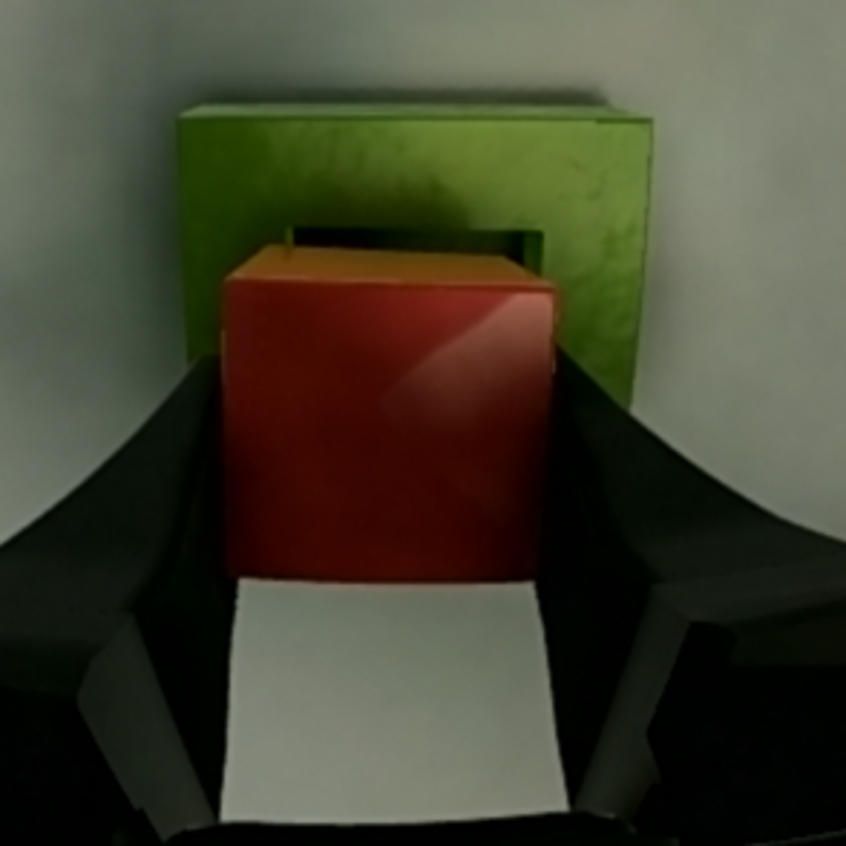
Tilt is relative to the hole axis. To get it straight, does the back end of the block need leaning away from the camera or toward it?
Away from the camera
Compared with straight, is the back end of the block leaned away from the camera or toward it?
Toward the camera
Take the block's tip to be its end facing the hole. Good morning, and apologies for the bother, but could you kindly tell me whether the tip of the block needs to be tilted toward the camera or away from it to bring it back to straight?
Toward
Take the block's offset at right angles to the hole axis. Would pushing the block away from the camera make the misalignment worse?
No
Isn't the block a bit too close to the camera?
Yes
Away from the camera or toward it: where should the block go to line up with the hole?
Away from it
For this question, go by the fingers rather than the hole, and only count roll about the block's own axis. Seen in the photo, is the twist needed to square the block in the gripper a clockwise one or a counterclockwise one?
It's a counterclockwise twist.
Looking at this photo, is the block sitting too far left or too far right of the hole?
It's sitting too far left.
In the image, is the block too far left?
Yes
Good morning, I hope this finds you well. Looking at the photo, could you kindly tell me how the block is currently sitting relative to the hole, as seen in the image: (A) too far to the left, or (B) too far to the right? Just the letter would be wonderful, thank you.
A
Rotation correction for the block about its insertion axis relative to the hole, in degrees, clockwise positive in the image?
-2
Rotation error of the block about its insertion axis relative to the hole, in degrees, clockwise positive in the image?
+2
